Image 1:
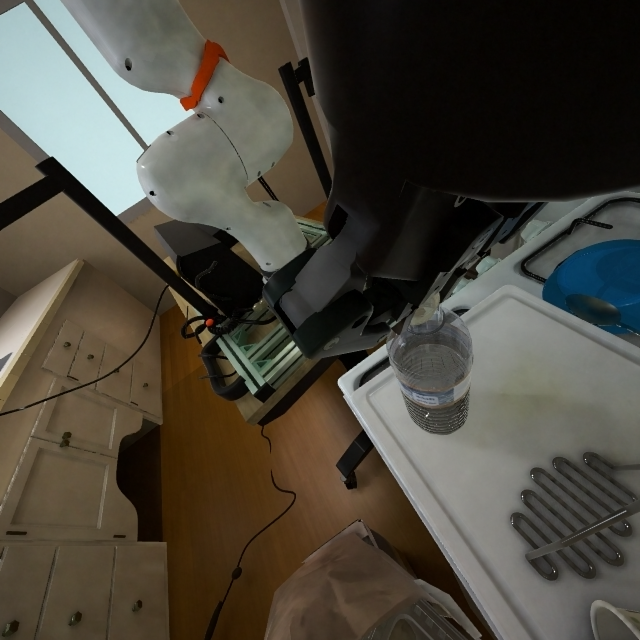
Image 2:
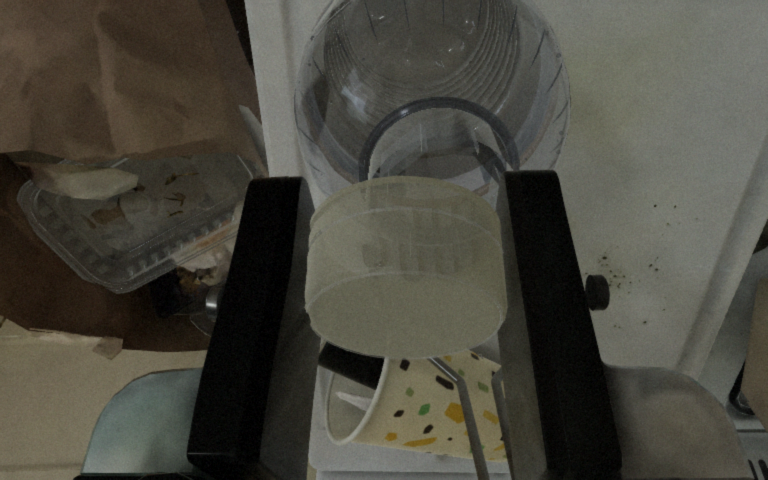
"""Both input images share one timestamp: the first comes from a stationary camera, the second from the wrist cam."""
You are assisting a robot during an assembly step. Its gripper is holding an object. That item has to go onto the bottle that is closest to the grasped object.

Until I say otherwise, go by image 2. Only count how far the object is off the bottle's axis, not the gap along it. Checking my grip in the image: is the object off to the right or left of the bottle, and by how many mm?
Left, 6.0 mm
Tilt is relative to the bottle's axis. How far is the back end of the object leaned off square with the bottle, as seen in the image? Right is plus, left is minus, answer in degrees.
-3°
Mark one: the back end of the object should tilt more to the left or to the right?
right
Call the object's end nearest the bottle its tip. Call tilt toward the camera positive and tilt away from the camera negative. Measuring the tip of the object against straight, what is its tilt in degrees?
+23°
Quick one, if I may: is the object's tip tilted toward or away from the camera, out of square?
Toward
